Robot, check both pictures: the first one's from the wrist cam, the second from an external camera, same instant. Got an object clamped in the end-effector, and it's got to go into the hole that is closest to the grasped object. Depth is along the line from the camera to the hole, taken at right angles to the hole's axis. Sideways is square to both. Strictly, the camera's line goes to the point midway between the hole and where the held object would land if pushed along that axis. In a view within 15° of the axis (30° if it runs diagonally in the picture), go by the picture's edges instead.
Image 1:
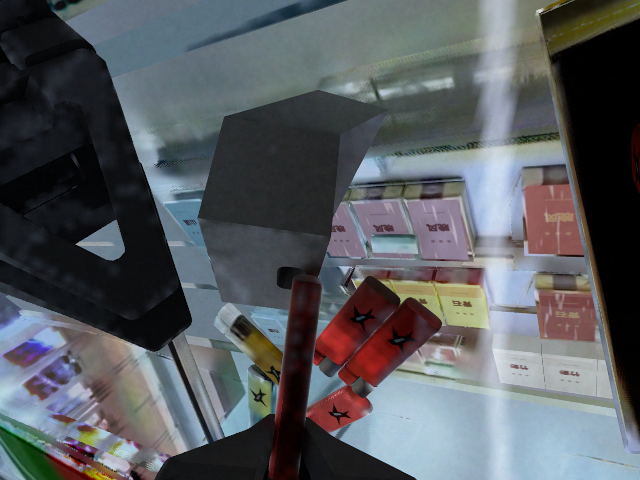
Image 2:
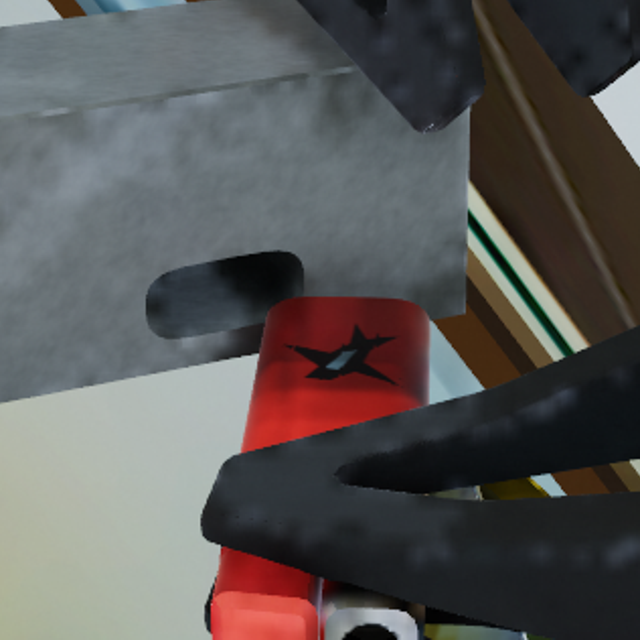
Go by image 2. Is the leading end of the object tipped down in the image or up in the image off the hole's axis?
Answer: up
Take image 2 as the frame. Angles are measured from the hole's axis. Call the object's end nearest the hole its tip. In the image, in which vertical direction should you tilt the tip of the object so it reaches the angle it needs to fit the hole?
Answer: Down
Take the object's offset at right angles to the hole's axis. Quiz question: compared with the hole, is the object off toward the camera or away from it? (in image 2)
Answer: Away from it
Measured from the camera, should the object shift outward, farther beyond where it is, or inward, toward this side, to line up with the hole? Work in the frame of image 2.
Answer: Inward
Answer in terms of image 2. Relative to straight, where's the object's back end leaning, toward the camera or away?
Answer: It's leaning toward the camera.
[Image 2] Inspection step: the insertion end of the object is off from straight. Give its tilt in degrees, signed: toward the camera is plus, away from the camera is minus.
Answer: -19°
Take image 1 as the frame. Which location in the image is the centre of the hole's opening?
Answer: (290, 279)
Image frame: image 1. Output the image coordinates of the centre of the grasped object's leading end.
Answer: (307, 277)
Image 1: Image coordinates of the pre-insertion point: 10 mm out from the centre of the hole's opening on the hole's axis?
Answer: (287, 303)
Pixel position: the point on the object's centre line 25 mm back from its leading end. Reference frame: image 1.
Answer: (298, 348)
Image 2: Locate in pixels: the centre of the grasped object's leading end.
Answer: (348, 324)
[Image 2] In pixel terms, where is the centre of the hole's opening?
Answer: (226, 294)
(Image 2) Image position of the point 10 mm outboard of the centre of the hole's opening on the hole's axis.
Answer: (253, 321)
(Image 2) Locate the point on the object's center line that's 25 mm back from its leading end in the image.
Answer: (339, 404)
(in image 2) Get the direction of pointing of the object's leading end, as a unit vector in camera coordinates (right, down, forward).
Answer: [0.09, -0.38, 0.92]
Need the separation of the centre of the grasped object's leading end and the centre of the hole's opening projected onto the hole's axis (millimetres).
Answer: 5.1
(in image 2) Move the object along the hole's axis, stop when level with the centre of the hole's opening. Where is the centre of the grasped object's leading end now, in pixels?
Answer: (333, 311)
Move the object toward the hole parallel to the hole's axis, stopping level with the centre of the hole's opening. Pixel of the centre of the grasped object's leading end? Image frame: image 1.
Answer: (309, 264)
